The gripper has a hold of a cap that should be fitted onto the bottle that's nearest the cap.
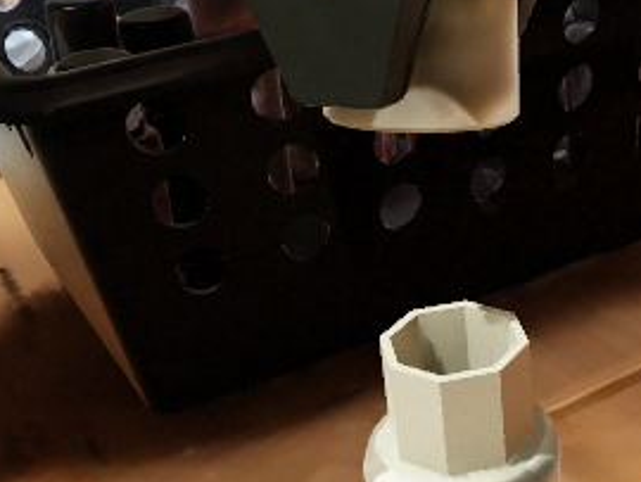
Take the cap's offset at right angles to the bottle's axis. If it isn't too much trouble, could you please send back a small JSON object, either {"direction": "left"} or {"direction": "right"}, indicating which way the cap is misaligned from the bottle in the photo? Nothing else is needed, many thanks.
{"direction": "left"}
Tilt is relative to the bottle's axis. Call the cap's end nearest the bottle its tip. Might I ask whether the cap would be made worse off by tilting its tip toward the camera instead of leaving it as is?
Yes
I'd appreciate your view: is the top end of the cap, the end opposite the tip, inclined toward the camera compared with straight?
No
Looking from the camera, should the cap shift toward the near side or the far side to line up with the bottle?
Near side
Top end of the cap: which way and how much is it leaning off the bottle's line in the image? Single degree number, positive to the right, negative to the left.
4.6°
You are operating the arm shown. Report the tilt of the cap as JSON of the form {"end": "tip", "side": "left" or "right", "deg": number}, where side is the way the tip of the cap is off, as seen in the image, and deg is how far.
{"end": "tip", "side": "left", "deg": 4.6}
